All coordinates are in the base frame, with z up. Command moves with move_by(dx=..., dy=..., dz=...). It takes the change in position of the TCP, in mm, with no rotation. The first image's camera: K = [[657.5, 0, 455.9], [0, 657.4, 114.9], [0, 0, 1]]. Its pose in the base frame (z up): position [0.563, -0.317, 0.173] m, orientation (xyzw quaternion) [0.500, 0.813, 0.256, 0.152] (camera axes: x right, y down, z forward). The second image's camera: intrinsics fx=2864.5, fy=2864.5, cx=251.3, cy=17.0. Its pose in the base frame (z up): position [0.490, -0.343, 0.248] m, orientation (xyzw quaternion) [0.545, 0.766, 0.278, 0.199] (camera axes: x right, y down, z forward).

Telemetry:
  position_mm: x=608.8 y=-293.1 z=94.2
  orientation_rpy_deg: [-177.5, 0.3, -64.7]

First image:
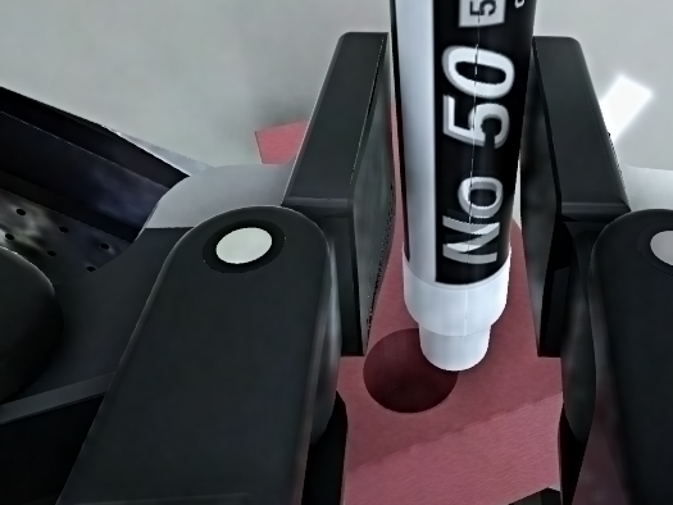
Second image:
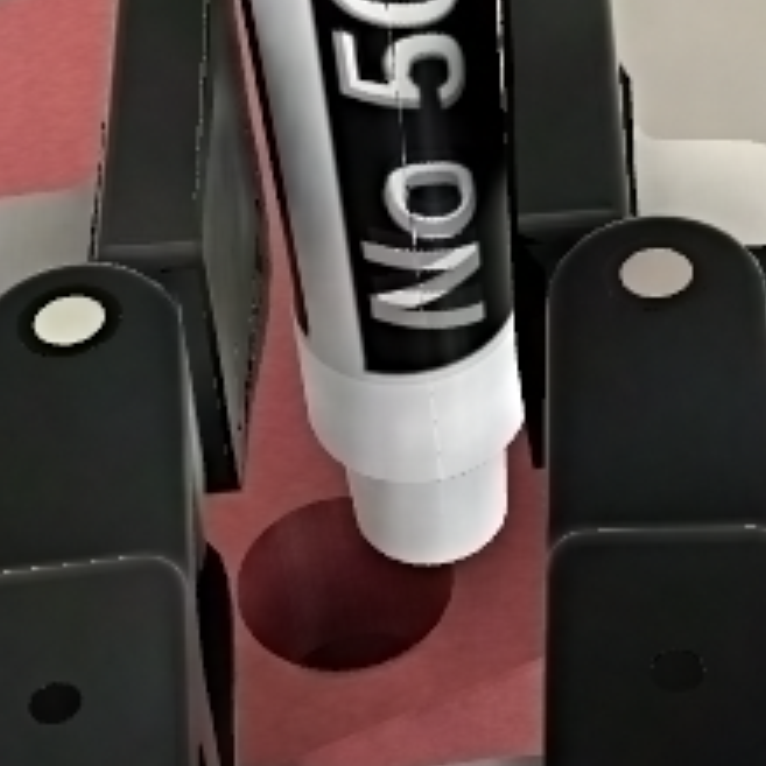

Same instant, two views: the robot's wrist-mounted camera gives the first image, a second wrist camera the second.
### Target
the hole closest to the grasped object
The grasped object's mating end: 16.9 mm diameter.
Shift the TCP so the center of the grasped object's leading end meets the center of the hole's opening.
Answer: move_by(dx=13.9, dy=-2.1, dz=-2.3)
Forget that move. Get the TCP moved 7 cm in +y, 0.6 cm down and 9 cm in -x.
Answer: move_by(dx=-90.0, dy=70.0, dz=-6.0)
